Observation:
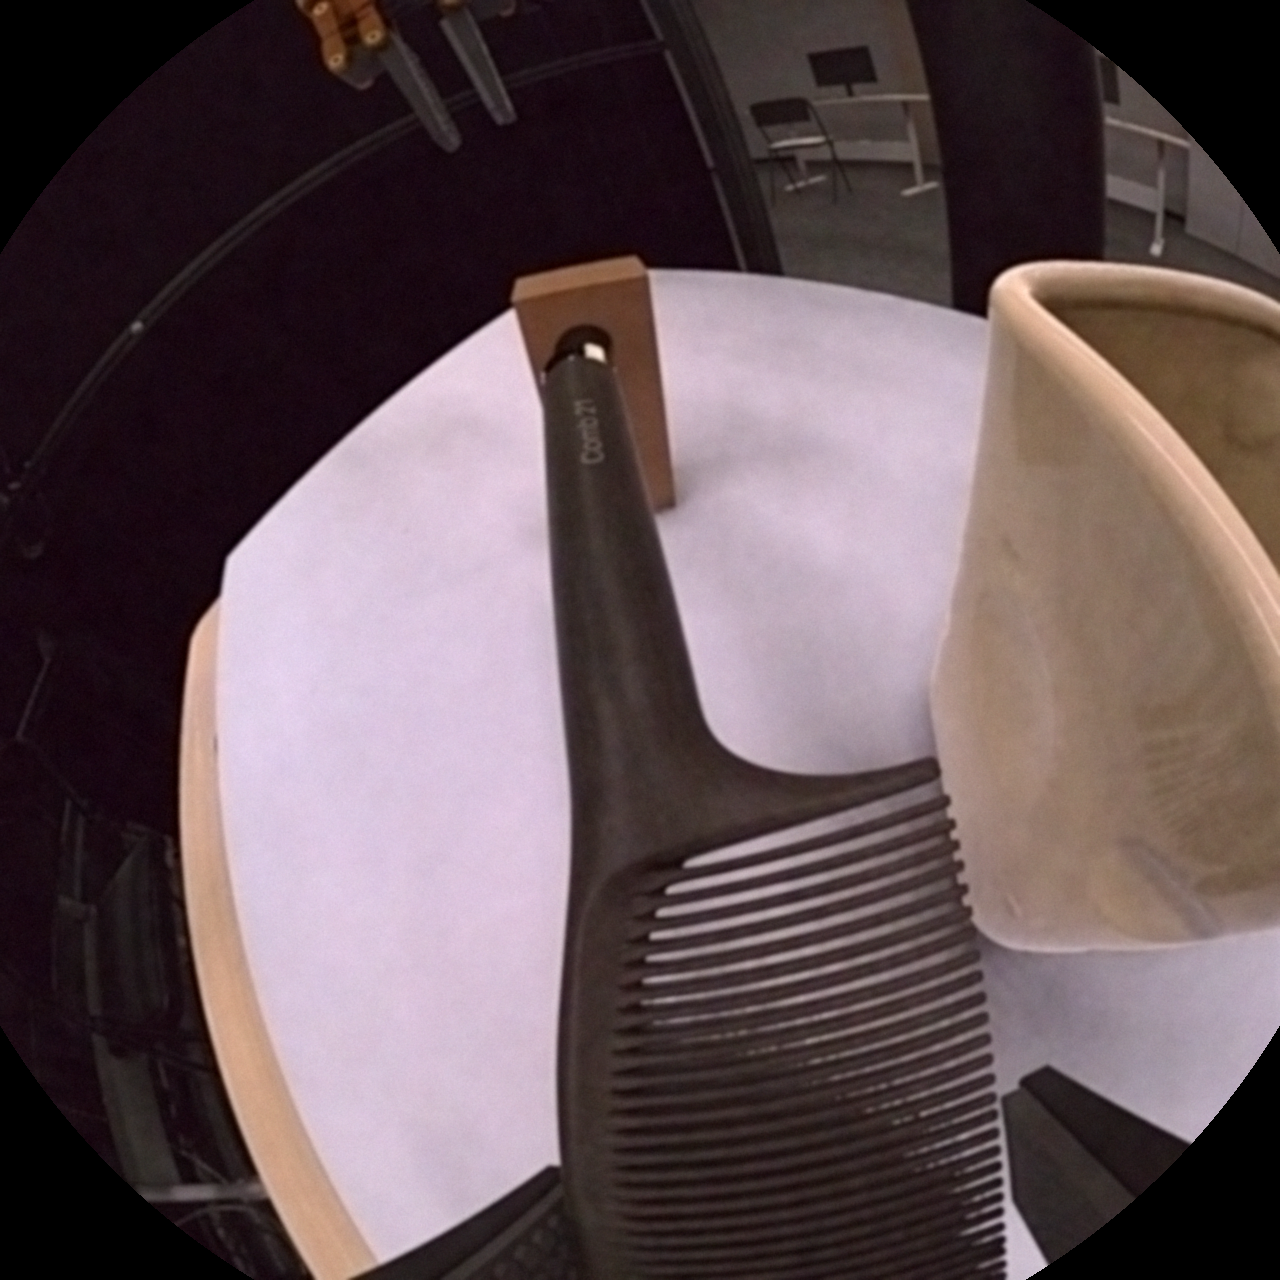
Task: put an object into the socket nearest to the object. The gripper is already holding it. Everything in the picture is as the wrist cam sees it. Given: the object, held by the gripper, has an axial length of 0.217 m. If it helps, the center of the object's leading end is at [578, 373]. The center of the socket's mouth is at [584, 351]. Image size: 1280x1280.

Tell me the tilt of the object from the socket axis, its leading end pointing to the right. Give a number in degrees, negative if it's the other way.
-0.3
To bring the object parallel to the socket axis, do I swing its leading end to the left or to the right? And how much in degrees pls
0.3° right
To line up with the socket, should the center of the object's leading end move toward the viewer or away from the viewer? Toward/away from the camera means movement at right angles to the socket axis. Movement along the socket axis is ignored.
away
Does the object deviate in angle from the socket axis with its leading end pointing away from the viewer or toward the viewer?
toward
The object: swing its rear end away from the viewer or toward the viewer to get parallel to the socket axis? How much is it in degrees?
5.2° toward
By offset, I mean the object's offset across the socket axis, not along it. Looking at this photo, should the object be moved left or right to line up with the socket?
It should be moved right.
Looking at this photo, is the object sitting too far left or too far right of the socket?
It's sitting too far left.
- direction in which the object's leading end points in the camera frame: [-0.16, -0.84, 0.52]
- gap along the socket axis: 33.6 mm
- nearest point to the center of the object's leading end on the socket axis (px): [591, 395]
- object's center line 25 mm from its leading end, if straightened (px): [584, 416]
